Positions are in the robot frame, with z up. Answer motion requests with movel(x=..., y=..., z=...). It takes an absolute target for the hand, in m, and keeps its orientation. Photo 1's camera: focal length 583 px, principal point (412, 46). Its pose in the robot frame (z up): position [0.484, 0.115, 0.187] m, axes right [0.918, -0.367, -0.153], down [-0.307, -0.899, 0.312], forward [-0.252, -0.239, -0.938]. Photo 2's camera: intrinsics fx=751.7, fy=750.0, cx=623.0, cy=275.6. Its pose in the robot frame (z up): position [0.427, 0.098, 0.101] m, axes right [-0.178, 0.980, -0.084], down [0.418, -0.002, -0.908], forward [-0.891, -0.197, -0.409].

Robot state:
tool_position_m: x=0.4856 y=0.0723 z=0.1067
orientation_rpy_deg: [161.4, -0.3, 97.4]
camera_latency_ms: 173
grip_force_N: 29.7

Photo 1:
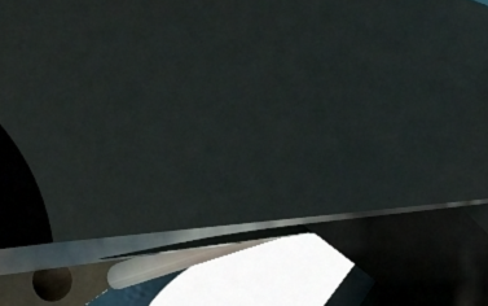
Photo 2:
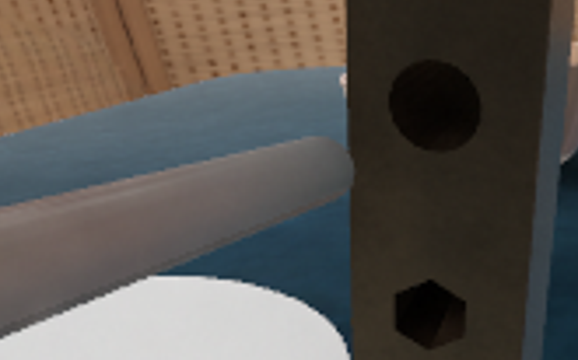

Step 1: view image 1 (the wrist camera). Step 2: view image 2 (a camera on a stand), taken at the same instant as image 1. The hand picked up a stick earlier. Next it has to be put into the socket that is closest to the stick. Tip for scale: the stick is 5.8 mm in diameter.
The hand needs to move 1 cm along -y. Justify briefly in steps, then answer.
Now at x=0.4856 y=0.0723 z=0.1067
Move by x=0.0000 y=-0.0100 z=0.0000
x: 0.4856 + 0.0000 = 0.4856
y: 0.0723 - 0.0100 = 0.0623
z: 0.1067 + 0.0000 = 0.1067
=> movel(x=0.4856, y=0.0623, z=0.1067)

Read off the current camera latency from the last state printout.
173 ms
